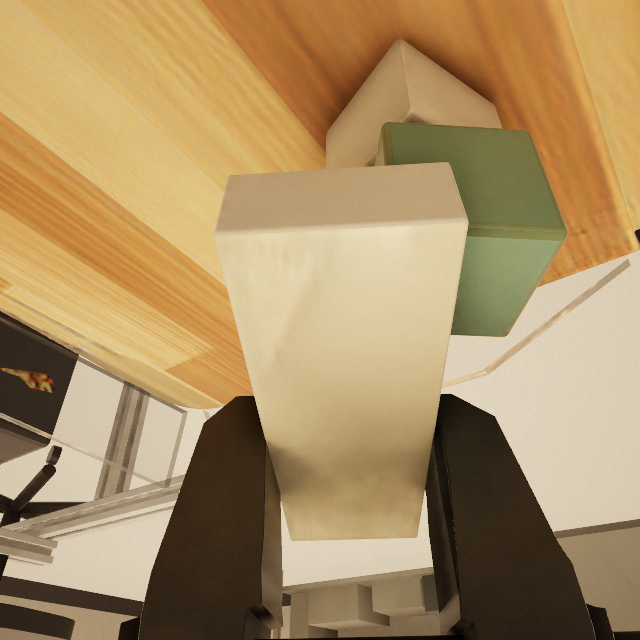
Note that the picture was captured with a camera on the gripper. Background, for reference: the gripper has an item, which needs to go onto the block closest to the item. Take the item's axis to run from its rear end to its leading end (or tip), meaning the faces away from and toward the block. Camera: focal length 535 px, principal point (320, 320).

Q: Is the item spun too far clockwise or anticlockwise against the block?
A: anticlockwise
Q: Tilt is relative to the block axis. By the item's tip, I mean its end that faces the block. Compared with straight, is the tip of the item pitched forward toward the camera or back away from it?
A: The tip is pitched back away from the camera.
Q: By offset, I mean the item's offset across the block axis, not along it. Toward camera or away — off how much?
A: 12 mm away from the camera.
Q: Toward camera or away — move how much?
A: 12 mm toward the camera.
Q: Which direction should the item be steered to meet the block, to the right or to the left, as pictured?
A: It should be steered to the right.
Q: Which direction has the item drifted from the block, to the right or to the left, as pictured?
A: It has drifted to the left.
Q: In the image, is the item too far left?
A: Yes
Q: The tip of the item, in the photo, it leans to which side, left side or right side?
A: left
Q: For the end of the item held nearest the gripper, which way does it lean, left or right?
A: right
